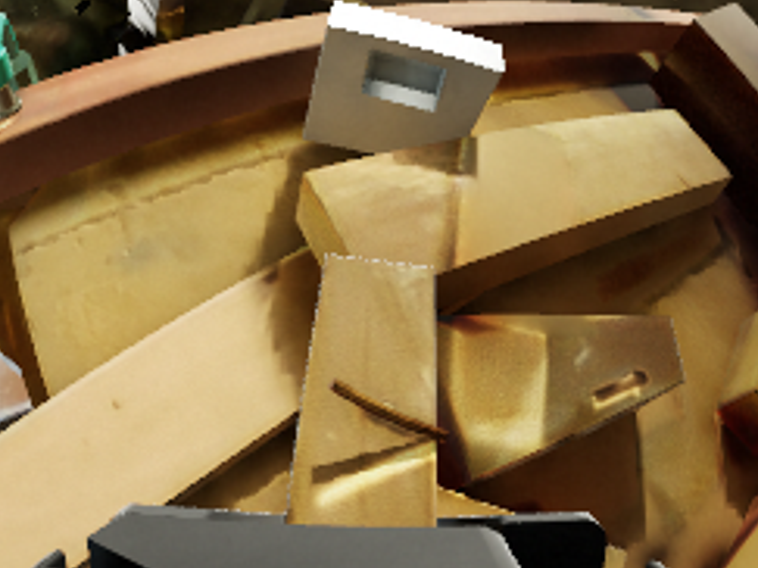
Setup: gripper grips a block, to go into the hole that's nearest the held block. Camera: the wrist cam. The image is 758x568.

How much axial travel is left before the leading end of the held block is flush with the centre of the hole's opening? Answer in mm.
Can't tell exactly at this size: about 133 to 167 mm. A closer look would settle it.
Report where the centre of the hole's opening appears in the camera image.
(403, 81)
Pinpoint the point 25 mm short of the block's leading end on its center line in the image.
(375, 333)
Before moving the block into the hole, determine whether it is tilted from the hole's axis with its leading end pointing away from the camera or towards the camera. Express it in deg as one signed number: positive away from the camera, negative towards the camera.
+13
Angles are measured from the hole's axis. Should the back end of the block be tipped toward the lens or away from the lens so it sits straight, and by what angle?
Away from the lens, 13°
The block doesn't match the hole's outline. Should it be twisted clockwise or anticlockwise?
clockwise
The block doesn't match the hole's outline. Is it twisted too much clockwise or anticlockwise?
anticlockwise
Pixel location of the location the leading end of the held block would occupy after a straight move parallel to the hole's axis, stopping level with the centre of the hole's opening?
(403, 81)
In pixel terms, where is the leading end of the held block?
(380, 287)
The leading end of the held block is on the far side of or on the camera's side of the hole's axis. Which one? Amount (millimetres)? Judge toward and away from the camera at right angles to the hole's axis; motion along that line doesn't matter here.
Can't tell exactly from this view: somewhere between 6 mm to the camera's side and 4 mm to the far side. A closer look or another angle would help.
